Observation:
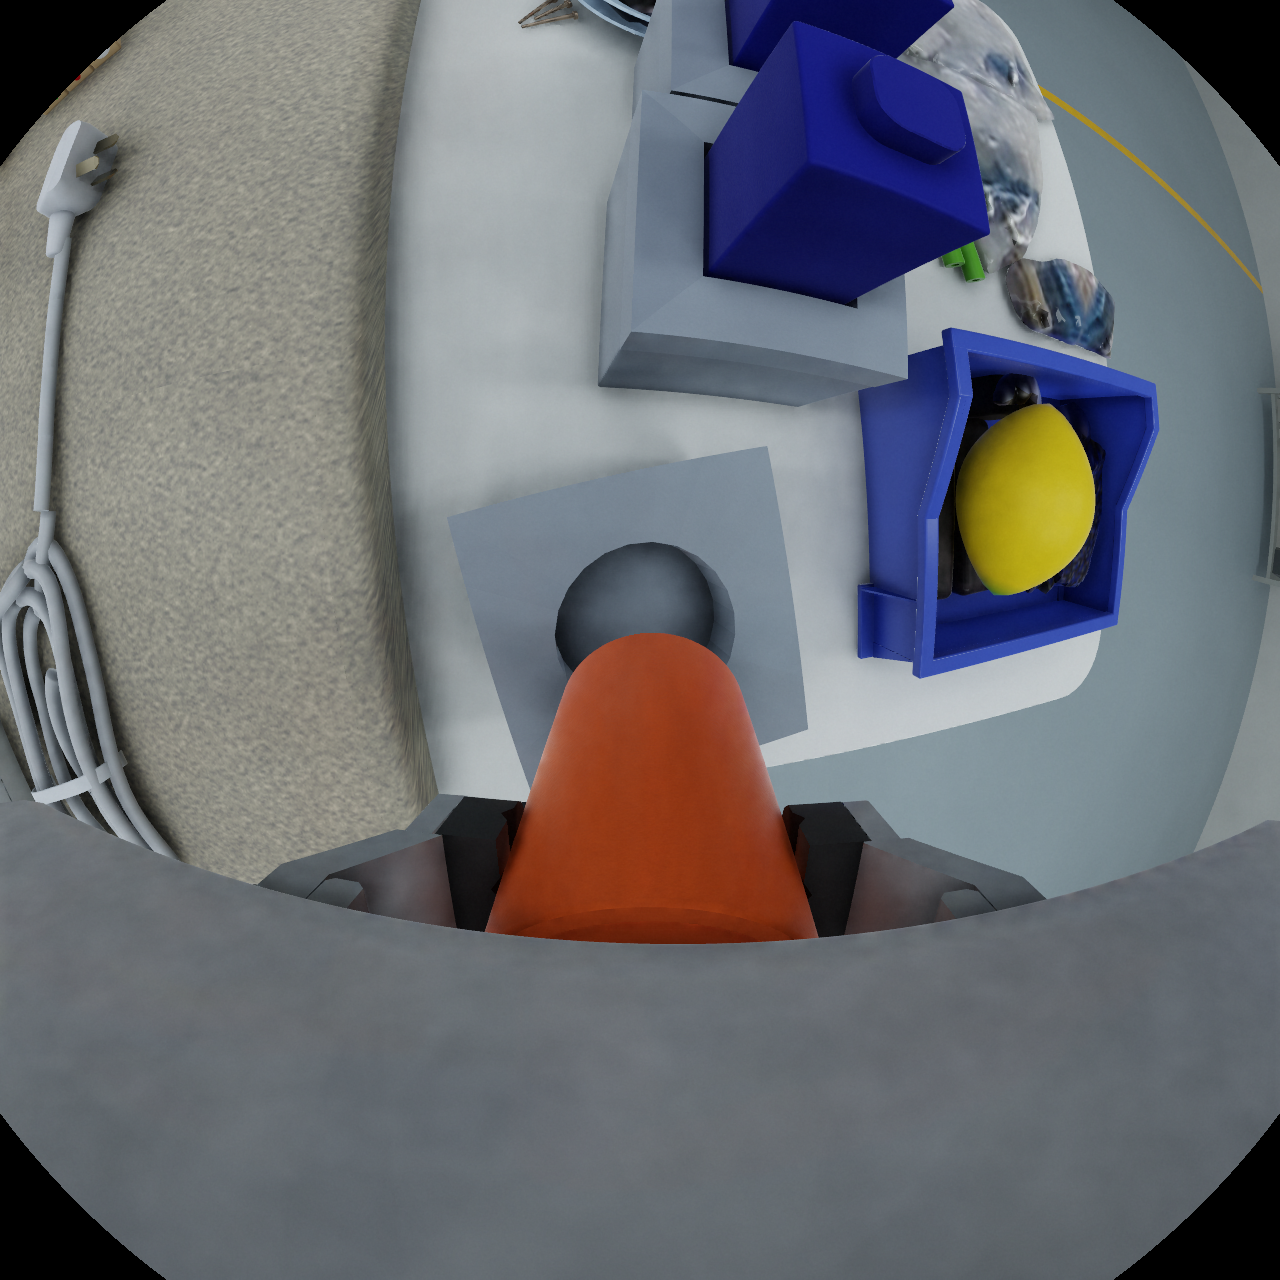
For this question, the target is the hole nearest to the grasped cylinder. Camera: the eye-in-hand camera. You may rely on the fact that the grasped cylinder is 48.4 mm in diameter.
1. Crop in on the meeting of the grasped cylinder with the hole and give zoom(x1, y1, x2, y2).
zoom(450, 460, 1030, 1040)
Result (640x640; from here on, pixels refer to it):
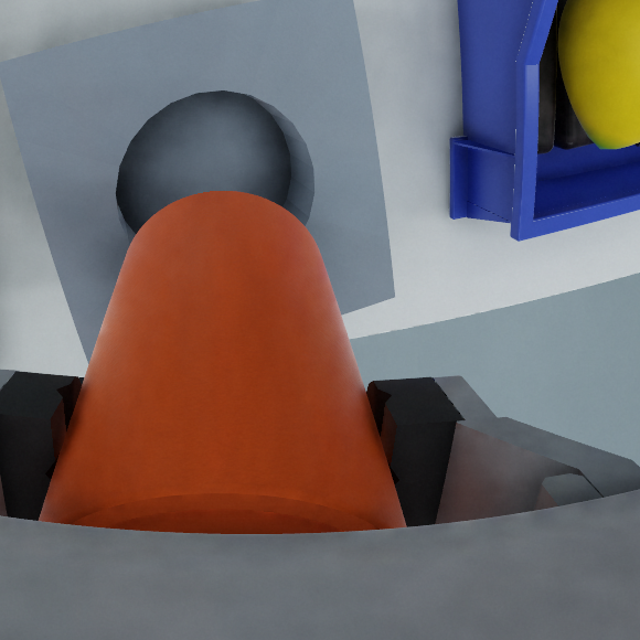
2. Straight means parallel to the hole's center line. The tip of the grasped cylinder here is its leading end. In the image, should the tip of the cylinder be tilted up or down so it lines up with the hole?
down
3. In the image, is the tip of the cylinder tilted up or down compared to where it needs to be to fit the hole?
up
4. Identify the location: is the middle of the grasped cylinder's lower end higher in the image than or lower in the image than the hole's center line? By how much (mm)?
18 mm lower
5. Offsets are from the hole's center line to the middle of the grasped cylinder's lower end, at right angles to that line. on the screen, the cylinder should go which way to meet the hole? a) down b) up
b
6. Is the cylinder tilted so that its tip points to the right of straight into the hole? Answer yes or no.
yes
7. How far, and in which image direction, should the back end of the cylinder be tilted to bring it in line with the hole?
12° to the right
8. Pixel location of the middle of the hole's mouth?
(218, 193)
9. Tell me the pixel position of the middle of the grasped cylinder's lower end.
(223, 285)
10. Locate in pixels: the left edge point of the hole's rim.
(115, 198)
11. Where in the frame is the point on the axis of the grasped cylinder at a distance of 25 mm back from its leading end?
(223, 343)
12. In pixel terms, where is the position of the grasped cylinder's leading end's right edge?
(324, 287)
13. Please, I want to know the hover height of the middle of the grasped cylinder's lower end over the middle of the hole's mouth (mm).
18
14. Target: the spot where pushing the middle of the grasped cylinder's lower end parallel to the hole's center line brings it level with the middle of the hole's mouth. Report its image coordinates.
(209, 259)
